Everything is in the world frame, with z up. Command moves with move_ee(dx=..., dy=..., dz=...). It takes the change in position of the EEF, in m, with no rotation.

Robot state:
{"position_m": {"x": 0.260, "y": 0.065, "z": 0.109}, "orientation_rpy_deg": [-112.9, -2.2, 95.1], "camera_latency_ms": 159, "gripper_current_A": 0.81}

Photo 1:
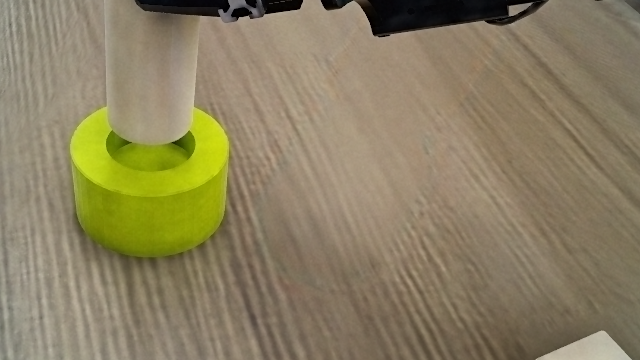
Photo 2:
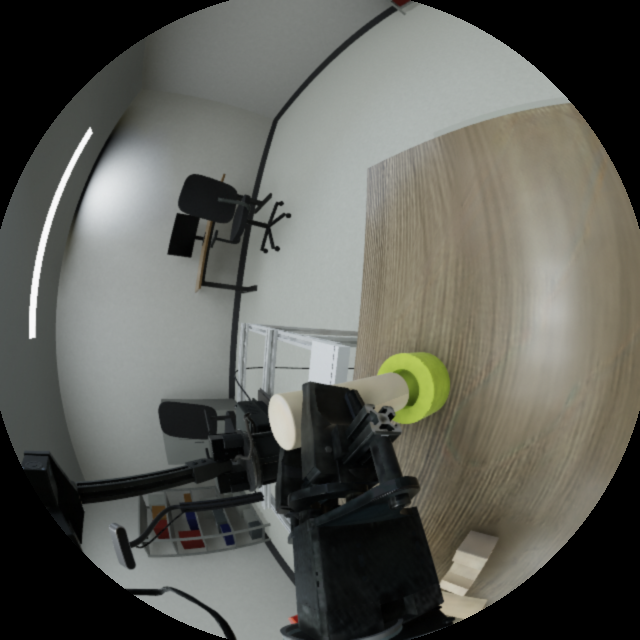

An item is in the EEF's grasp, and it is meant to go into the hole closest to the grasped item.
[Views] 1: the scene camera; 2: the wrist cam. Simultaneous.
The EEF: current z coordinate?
0.109
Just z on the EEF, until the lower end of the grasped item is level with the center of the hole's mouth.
move_ee(dx=0.000, dy=0.000, dz=-0.011)
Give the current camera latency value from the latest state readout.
159 ms
